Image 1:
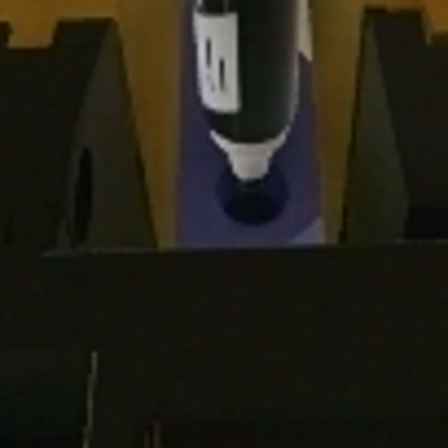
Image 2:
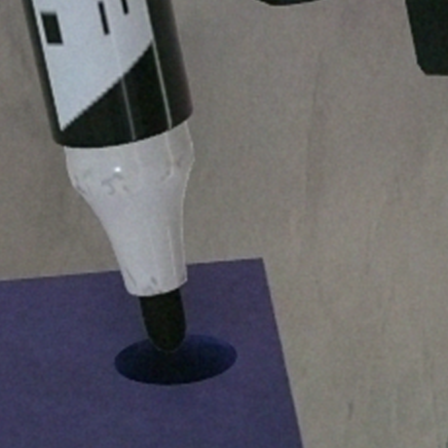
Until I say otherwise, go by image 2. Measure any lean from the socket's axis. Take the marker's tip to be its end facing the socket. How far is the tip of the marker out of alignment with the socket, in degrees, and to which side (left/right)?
7 degrees, right
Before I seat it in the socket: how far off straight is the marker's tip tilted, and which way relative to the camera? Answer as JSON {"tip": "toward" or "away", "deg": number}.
{"tip": "toward", "deg": 4}
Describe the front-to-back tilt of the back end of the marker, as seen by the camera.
Leaning away from the camera
